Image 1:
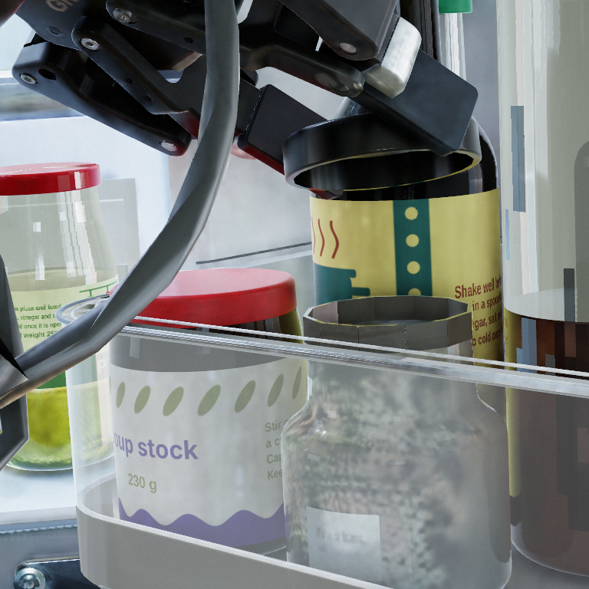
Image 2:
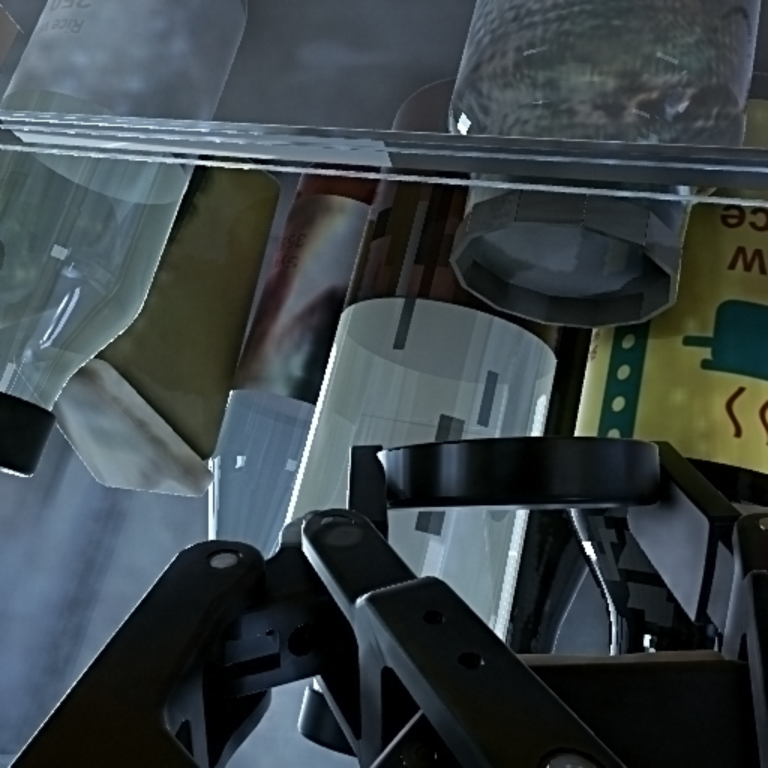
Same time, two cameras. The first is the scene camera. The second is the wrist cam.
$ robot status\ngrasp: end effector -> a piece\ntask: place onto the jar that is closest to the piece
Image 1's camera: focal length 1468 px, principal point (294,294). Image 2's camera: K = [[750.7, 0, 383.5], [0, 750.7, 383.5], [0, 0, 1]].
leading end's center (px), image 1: (383,171)
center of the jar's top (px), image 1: (388,309)
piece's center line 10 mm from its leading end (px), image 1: (379,138)
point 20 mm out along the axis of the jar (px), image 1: (386,244)
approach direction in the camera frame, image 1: [0.05, 0.98, 0.17]
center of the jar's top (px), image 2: (559,282)
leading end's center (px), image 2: (512,451)
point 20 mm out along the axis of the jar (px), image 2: (543,361)
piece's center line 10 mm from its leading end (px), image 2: (514,498)
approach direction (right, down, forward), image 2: [0.25, -0.93, 0.28]
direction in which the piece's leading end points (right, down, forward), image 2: [-0.02, -0.98, 0.18]
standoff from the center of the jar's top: 42.5 mm
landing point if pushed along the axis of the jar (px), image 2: (549,275)
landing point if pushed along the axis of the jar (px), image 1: (388,311)
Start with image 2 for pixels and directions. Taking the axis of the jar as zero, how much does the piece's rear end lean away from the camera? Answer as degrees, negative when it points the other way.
8
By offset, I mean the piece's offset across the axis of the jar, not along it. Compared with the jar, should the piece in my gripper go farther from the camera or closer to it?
It should go farther from the camera.
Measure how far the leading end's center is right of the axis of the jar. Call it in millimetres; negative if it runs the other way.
-2.6
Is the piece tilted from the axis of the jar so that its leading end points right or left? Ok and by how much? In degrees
left, 14°
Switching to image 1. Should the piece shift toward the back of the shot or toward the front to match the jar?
Toward the back
